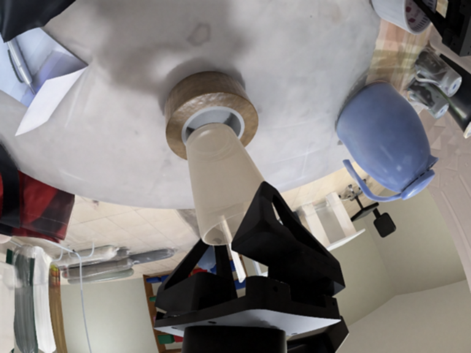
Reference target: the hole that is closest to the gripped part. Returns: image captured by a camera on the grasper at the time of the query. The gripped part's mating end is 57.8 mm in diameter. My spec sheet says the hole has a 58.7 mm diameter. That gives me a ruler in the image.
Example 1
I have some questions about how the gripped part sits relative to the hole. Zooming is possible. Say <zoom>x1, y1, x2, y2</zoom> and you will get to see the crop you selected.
<zoom>130, 80, 330, 280</zoom>
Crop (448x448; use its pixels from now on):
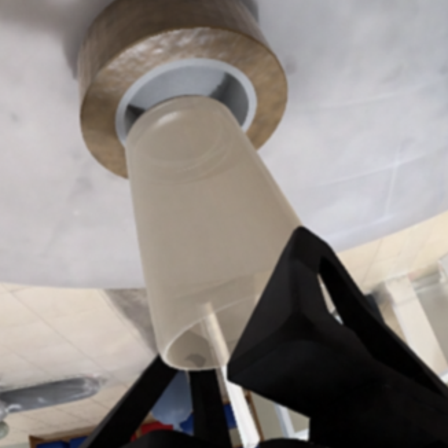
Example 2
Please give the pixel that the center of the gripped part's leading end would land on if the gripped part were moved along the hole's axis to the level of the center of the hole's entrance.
(179, 134)
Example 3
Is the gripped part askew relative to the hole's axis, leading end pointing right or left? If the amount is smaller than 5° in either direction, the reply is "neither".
neither
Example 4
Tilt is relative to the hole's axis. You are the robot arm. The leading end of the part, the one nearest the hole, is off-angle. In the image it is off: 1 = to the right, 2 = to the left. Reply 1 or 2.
2
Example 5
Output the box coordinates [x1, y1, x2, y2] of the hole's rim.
[123, 65, 248, 161]
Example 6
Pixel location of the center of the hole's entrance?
(187, 117)
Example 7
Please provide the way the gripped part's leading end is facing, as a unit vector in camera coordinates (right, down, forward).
[-0.33, -0.78, 0.53]
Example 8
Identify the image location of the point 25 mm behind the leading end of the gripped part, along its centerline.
(194, 175)
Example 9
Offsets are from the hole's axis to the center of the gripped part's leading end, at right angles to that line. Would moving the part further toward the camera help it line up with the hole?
Yes
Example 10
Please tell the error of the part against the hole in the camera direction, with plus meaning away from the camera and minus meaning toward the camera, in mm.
+9.3 mm
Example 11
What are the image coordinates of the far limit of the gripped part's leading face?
(190, 170)
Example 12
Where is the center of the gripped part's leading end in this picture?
(179, 136)
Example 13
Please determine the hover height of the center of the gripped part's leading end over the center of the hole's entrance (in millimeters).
1.5
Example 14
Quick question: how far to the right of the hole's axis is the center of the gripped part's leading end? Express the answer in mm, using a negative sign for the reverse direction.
-5.8
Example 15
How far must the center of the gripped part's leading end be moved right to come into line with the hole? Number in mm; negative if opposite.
5.8
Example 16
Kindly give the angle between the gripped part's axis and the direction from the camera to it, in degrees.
46.1
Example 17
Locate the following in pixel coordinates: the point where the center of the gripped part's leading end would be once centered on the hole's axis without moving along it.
(188, 119)
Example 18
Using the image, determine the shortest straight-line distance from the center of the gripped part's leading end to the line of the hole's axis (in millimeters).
11.0
